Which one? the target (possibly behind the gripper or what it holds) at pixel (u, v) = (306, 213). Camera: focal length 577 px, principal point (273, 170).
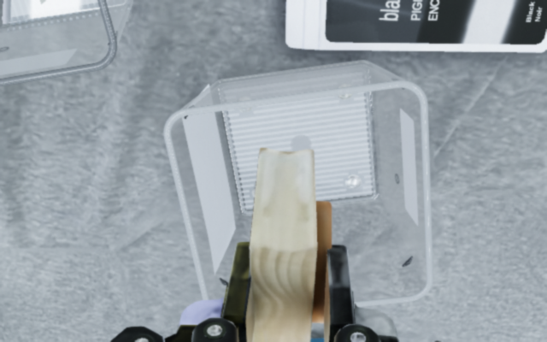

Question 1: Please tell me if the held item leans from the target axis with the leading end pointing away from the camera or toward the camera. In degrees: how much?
Toward, 11.9 degrees

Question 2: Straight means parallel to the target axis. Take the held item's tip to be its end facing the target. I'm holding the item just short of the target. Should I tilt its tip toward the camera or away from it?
Away from the camera.

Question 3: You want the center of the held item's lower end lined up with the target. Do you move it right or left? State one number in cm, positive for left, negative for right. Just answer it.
-0.81

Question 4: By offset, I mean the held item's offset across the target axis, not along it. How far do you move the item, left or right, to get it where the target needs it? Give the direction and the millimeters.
8.1 mm right

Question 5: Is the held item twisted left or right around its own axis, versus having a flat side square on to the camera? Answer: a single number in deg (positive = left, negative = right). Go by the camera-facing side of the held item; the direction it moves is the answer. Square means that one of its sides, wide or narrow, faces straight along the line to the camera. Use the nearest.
0.5

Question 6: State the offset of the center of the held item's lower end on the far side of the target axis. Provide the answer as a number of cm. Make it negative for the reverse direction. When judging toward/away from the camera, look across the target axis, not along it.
-1.12

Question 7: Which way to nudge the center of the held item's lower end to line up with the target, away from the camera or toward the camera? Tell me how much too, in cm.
Away, 1.12 cm

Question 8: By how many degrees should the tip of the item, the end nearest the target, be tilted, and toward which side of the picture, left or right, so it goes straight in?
2.3° to the left

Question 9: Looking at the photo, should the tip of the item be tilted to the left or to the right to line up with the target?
To the left.

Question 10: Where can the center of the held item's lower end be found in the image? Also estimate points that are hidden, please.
(285, 201)

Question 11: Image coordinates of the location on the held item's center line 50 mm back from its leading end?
(281, 303)

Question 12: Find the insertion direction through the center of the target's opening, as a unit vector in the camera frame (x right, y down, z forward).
[0.01, -0.42, 0.91]

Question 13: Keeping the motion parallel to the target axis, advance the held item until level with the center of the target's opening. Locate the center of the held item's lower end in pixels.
(285, 189)

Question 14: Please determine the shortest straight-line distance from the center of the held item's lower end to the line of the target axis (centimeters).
1.39 cm
